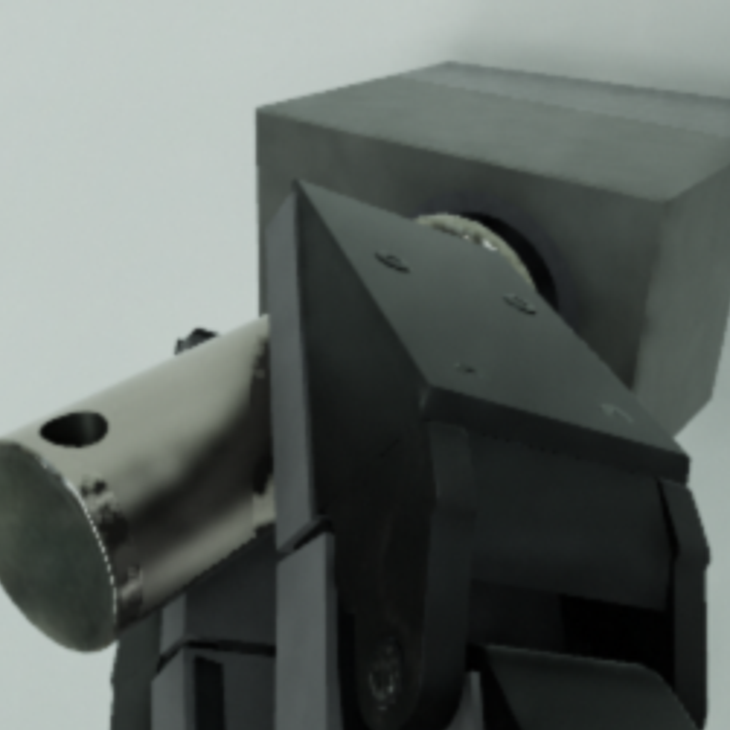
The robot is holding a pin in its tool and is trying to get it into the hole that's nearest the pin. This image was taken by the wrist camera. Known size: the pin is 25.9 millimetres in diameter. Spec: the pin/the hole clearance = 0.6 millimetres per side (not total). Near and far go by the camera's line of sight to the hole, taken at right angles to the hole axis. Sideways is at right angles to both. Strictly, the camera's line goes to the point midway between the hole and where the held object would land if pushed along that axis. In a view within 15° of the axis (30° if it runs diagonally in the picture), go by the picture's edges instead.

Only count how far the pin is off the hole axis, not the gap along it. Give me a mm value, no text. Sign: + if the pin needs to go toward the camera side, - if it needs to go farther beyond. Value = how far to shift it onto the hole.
-9.7
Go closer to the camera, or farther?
Farther.
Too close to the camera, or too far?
Too close.
